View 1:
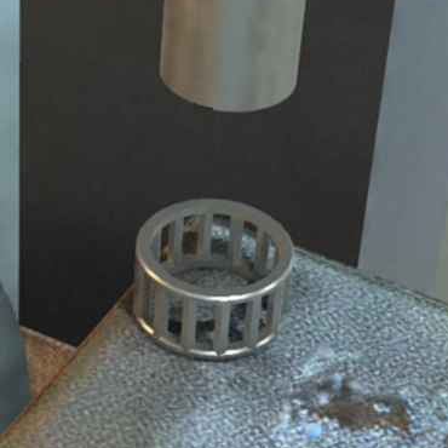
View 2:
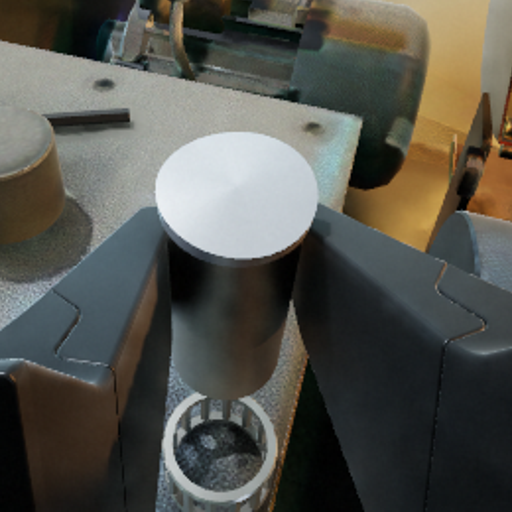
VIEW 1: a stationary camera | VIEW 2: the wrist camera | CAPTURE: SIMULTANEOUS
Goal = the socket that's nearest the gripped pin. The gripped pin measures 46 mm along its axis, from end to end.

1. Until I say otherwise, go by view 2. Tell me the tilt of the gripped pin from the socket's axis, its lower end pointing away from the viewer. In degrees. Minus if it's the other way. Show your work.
If it were straight, the gripped pin would be seen about 31° from end-on
It's seen about 26° from end-on
Its rear end leans 31 - 26 = 5° toward the viewer, so its lower end points away from the viewer
=> +5

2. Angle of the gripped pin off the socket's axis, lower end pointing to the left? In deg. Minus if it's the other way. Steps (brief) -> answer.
Lower end at (224, 347)
30 mm back along its center line: (231, 254)
If it were straight, that would be at (231, 242)
The difference has a component of 1.3 px to the right
At about 6.62 px/mm, that's 1.3 / 6.62 = 0.2 mm
Its rear end leans asin(0.2 / 30) = 0° that way
=> 0

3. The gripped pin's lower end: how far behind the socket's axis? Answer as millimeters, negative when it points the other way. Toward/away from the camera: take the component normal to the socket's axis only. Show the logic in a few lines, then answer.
View 2: lower end at (224, 347), socket at (219, 441)
View 1: lower end at (228, 77), socket at (215, 246)
Let g be the gap along the axis, d the offset away from view 2's camera, and s the offset to the right in view 2
s ≈ -0.1 mm
In view 2 it looks 15.5 mm out along the axis: 0.4 g + 0.92 d = 15.5
In view 1 it looks 24.6 mm out along the axis: 0.77 g - 0.63 d + 0.11 s = 24.6
Solving: g = 33.7 mm, d = 2.2 mm
=> +2.2
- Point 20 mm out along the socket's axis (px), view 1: (224, 144)
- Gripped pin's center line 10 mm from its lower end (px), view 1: (233, 17)
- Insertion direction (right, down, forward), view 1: [-0.14, 0.74, 0.66]
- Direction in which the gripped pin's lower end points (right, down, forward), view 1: [-0.14, 0.79, 0.60]
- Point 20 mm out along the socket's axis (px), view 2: (222, 395)
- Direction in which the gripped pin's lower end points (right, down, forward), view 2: [-0.02, 0.70, 0.72]
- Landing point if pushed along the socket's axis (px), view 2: (219, 431)
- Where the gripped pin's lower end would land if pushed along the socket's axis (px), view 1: (213, 255)

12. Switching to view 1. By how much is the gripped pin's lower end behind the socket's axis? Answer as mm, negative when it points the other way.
-2.2

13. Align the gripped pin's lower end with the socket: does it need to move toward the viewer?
No
